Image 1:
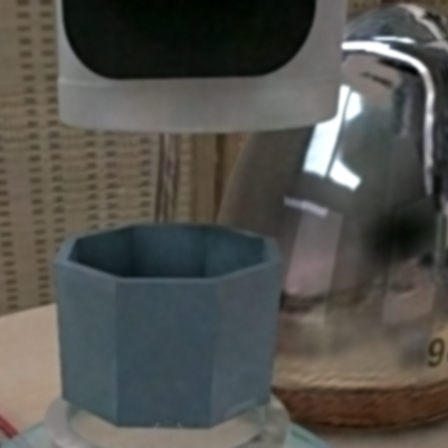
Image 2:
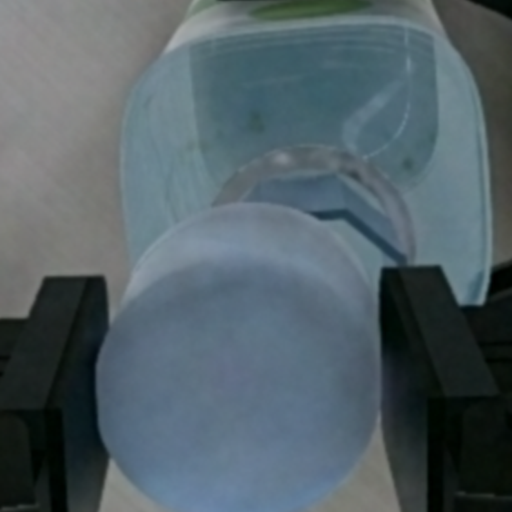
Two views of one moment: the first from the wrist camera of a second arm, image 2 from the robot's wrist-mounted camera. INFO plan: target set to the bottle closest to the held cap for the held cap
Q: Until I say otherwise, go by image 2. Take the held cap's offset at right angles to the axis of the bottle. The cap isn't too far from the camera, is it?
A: No, it isn't.
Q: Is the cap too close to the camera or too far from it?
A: Too close
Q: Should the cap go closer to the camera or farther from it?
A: Farther
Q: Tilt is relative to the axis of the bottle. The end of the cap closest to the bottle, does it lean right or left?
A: It leans right.
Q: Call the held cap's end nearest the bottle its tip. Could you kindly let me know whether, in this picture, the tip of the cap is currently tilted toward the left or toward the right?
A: The tip is tilted toward the right.
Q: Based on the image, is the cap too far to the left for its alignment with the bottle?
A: Yes
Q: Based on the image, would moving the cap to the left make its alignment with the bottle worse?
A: Yes
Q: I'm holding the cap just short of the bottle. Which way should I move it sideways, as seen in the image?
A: Right.
